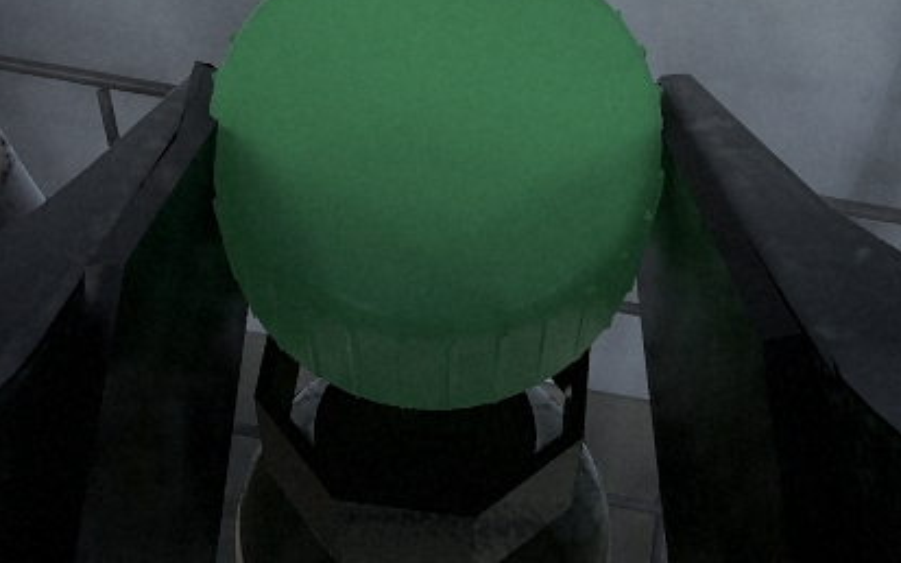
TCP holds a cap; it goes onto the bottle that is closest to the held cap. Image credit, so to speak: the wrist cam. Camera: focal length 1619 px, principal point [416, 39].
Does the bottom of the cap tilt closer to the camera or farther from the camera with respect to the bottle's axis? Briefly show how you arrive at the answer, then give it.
Bottom at [434, 208]
10 mm back along its center line: [434, 157]
If it were straight, that would be at [434, 140]
The difference has a component of 15.6 px closer to the camera
At about 9.93 px/mm, that's 15.6 / 9.93 = 1.6 mm
Its rear end leans asin(1.6 / 10) = 9° that way, so its bottom points farther from the camera
Answer: farther
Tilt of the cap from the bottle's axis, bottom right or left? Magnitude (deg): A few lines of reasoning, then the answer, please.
Bottom at [434, 208]
10 mm back along its center line: [434, 157]
If it were straight, that would be at [434, 140]
The difference has a component of 0.1 px left
At about 12.17 px/mm, that's 0.1 / 12.17 = 0.0 mm
Its rear end leans asin(0.0 / 10) = 0° that way
Answer: 0°
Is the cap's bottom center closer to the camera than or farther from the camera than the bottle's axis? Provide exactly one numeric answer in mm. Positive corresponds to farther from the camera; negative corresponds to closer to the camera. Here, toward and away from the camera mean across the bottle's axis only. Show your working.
Bottom at [434, 208], bottle at [428, 354]
Gap along the axis ≈ 11.4 mm
Pushed straight on, it lands at [434, 276]
Its miss has a component of 78.5 px farther from the camera
Scale that way ≈ 9.67 px/mm
Offset = 78.5 / 9.67 = 8.1 mm
Answer: 8.1
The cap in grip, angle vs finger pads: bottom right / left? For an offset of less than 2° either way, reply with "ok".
ok
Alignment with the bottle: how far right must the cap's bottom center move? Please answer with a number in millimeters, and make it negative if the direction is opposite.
-0.5
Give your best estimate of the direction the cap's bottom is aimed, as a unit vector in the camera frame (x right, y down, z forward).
[0.01, 0.51, 0.86]
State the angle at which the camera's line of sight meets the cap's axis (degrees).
24
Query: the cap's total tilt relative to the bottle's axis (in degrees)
9
